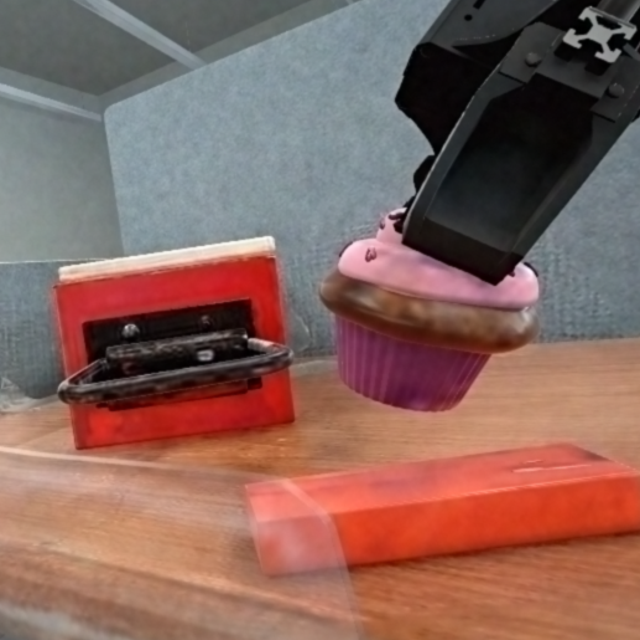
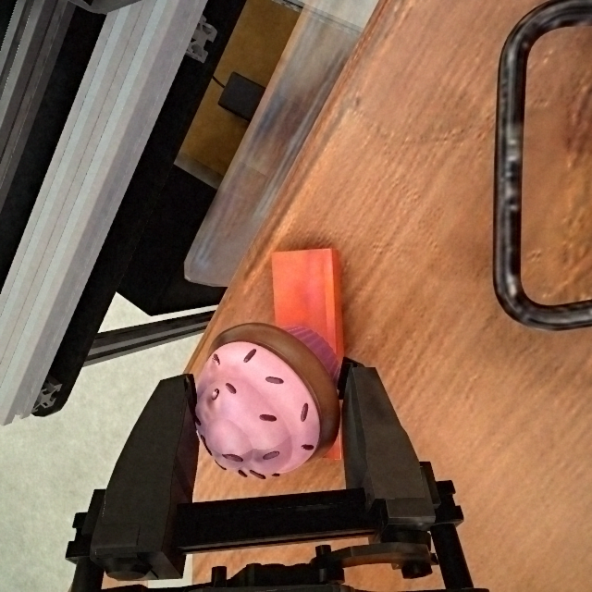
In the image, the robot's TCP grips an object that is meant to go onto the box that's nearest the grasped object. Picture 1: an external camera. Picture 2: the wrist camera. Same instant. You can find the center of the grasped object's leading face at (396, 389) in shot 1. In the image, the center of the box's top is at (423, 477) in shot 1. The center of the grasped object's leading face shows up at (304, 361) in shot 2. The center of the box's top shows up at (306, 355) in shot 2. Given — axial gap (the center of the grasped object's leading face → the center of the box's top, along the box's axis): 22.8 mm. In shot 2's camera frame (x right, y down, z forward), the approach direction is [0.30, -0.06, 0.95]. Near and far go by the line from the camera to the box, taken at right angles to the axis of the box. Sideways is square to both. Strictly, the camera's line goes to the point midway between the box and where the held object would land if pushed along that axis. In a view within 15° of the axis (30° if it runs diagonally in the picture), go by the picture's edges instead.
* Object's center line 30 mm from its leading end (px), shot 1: (424, 281)
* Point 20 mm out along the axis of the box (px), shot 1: (414, 402)
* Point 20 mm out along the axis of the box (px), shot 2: (291, 365)
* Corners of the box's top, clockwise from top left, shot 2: (270, 252), (332, 247), (342, 460), (282, 455)
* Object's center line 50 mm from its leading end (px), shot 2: (220, 440)
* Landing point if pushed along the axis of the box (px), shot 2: (319, 350)
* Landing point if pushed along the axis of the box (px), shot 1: (406, 471)
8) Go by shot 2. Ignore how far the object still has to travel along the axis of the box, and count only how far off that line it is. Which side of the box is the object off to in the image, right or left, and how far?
Right, 6.0 mm
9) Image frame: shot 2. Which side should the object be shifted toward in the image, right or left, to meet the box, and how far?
Left, 6.0 mm
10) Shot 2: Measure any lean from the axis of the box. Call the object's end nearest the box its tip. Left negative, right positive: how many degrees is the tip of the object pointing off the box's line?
13°
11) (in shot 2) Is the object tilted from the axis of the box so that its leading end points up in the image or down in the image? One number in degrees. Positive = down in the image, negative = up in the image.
-15
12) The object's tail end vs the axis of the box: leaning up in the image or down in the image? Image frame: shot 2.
Down
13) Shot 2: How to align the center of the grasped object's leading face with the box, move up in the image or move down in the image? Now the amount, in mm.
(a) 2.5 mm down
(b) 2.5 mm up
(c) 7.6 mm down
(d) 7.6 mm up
a
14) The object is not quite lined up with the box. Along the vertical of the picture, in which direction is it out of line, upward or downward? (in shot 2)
Upward
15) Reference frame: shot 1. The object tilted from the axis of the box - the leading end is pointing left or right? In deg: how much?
Left, 19 degrees
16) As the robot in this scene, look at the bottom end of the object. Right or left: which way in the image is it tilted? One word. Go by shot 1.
left
